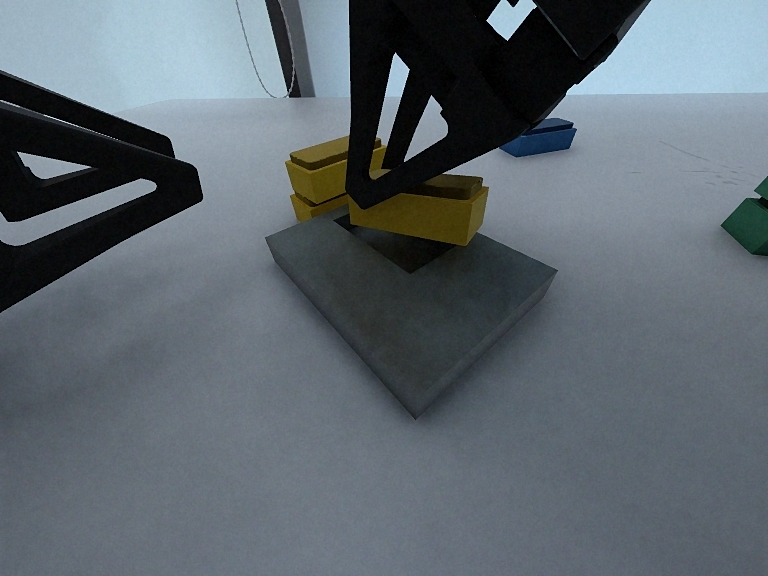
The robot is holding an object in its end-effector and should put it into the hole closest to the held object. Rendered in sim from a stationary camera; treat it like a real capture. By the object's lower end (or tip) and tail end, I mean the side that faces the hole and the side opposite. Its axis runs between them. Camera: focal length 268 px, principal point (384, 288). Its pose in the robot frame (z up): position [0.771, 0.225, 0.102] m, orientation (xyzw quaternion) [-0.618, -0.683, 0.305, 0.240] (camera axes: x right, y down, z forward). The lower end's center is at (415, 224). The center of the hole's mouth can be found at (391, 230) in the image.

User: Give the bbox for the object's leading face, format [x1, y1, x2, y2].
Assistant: [350, 208, 482, 246]

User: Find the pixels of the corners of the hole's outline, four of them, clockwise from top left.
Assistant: (332, 220), (378, 200), (460, 243), (410, 274)

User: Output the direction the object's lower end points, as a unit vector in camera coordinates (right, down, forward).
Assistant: [0.02, 0.84, 0.55]

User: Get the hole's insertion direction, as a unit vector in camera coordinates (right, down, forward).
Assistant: [0.05, 0.71, 0.70]

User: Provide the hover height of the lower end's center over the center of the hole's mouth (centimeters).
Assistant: 0.7 cm

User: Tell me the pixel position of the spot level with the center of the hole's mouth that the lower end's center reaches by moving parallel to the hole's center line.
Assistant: (414, 234)

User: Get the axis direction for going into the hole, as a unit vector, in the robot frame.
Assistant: [0.00, 0.00, -1.00]

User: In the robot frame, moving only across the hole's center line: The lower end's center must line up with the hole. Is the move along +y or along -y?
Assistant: -y

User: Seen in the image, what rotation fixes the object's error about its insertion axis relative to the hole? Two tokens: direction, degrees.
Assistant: clockwise 20.5

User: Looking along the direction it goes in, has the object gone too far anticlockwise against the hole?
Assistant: Yes

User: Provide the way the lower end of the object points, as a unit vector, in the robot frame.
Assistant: [0.19, 0.00, -0.98]

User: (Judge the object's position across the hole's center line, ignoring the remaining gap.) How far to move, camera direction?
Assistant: 4 mm away from the camera.

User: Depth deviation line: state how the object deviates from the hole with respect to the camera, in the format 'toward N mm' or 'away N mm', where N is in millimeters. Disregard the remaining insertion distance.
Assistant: toward 4 mm

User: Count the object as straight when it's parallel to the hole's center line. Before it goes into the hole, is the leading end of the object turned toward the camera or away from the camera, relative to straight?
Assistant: toward

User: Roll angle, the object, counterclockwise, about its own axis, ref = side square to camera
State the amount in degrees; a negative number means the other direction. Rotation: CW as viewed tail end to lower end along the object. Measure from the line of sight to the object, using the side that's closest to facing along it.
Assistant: -23.6
